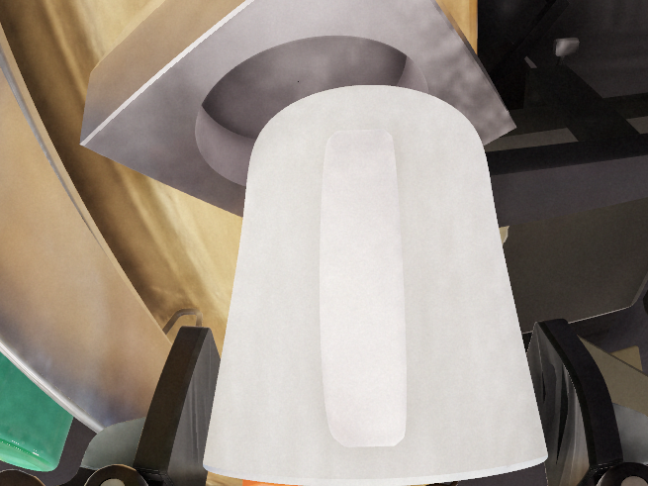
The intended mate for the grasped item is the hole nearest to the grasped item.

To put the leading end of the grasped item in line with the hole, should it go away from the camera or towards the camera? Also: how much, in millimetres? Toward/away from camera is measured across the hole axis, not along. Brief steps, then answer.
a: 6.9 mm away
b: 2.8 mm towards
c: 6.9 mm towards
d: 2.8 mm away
Leading end at (367,155), hole at (315,127)
Gap along the axis ≈ 9.3 mm
Pushed straight in, it lands at (359,130)
Its miss has a component of 14.6 px away from the camera
Scale that way ≈ 2.11 px/mm
Offset = 14.6 / 2.11 = 6.9 mm
So: c

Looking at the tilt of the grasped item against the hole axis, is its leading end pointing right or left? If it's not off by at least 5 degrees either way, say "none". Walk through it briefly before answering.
Leading end at (367,155)
50 mm back along its center line: (372,332)
If it were straight, that would be at (419,325)
The difference has a component of 47.5 px left
At about 4.27 px/mm, that's 47.5 / 4.27 = 11.1 mm
Its back end leans asin(11.1 / 50) = 13° that way, so its leading end points right
So: right

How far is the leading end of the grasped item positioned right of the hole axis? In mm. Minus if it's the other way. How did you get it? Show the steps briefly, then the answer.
Leading end at (367,155), hole at (315,127)
Gap along the axis ≈ 9.3 mm
Pushed straight in, it lands at (359,130)
Its miss has a component of 41.8 px right
Scale that way ≈ 3.5 px/mm
Offset = 41.8 / 3.5 = 11.9 mm
So: 11.9
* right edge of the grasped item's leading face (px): (477,146)
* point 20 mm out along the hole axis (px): (329,187)
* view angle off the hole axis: 52 degrees
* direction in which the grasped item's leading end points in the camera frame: [-0.01, -0.82, 0.58]
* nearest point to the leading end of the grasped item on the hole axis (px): (321,153)
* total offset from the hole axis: 13.8 mm
